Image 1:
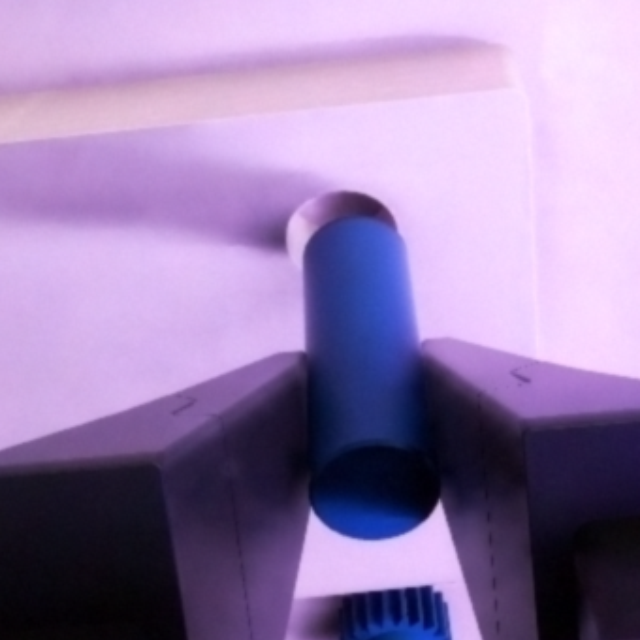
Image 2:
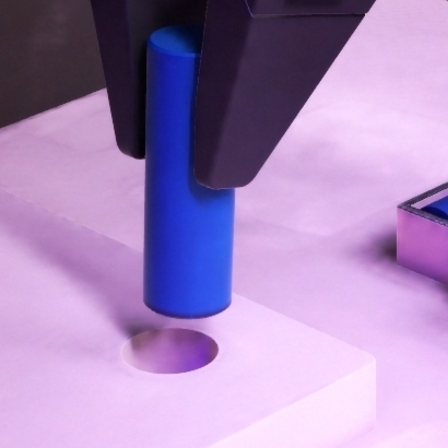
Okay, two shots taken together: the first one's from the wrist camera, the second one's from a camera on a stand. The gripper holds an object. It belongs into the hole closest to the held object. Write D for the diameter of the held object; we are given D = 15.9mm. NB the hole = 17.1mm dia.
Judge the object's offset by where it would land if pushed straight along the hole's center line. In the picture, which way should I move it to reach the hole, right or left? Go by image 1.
left
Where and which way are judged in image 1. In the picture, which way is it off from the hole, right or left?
right
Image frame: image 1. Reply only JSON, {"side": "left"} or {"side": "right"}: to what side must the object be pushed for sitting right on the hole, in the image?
{"side": "left"}
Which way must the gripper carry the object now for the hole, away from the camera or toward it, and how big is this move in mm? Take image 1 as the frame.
Away from the camera, 3 mm.
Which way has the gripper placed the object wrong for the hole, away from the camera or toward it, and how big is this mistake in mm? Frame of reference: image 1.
Toward the camera, 3 mm.
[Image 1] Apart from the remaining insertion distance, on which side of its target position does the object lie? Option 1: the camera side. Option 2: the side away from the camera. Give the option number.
1
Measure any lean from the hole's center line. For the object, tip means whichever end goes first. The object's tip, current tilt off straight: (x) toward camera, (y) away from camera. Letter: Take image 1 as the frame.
y
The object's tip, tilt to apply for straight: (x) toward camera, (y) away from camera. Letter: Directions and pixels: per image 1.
x
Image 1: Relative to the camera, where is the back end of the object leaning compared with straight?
Toward the camera
